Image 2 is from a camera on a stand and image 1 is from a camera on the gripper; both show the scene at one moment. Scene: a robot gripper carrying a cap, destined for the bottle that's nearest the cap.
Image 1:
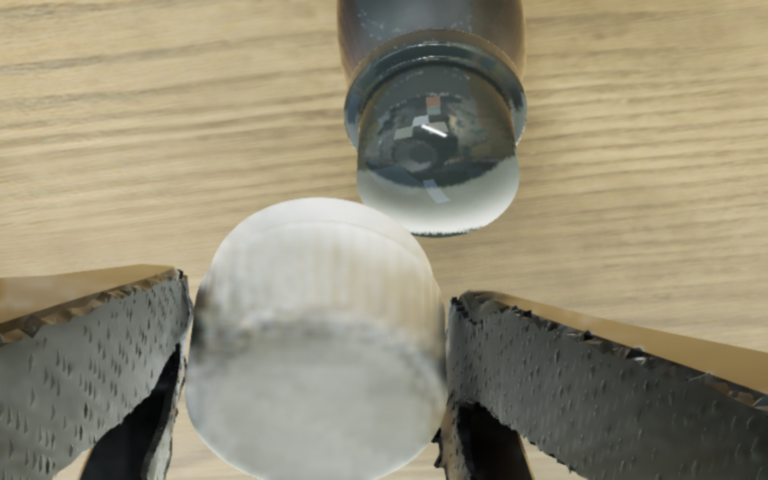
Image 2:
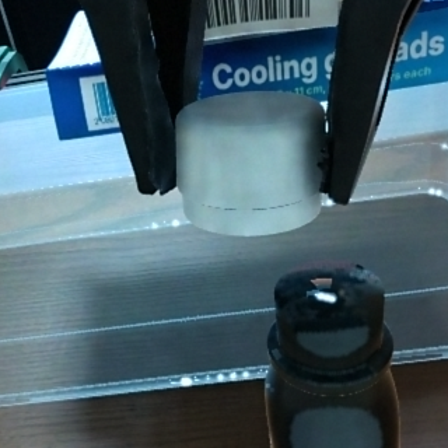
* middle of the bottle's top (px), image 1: (437, 181)
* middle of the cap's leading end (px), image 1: (322, 288)
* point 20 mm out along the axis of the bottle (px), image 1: (441, 283)
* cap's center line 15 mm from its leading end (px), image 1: (318, 371)
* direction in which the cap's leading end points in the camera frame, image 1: [-0.03, -0.60, 0.80]
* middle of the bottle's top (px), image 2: (328, 291)
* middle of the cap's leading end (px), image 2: (251, 207)
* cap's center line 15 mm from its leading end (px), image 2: (249, 138)
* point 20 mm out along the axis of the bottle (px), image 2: (327, 216)
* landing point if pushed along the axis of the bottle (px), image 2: (259, 287)
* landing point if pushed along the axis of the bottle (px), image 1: (331, 174)
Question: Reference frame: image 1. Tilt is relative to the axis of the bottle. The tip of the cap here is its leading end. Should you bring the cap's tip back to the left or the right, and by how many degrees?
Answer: The right, 2°
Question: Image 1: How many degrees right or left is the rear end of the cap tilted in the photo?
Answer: 2° right.
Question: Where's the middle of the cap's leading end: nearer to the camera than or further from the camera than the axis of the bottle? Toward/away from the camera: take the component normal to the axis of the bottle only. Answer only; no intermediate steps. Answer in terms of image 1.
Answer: nearer
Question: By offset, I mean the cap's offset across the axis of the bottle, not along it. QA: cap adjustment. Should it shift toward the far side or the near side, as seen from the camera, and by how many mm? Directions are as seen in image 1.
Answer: Far side, 1 mm
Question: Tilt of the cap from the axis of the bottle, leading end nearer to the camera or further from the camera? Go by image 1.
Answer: further
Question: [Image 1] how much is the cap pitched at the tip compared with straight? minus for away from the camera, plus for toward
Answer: -9°
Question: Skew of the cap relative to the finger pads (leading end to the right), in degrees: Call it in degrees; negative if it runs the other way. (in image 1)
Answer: +1
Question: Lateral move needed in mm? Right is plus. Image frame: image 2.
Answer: 15 mm
